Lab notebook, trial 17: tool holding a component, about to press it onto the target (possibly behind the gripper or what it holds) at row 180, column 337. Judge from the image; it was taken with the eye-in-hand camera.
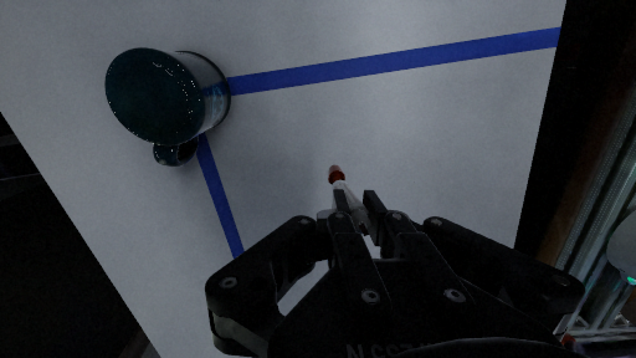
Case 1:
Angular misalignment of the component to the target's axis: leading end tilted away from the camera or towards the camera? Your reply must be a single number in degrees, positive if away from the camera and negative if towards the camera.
13
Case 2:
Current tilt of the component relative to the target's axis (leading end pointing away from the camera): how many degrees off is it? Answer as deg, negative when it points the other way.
13
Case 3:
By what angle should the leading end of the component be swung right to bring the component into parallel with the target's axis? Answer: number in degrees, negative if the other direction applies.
3
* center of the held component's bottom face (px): [340, 188]
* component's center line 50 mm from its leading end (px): [347, 202]
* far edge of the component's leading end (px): [342, 196]
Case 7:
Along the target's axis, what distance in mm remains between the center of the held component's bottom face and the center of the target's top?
Hard to tell from this far: roughly 5 to 33 mm. A closer look would settle it.
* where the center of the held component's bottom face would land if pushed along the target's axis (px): [337, 180]
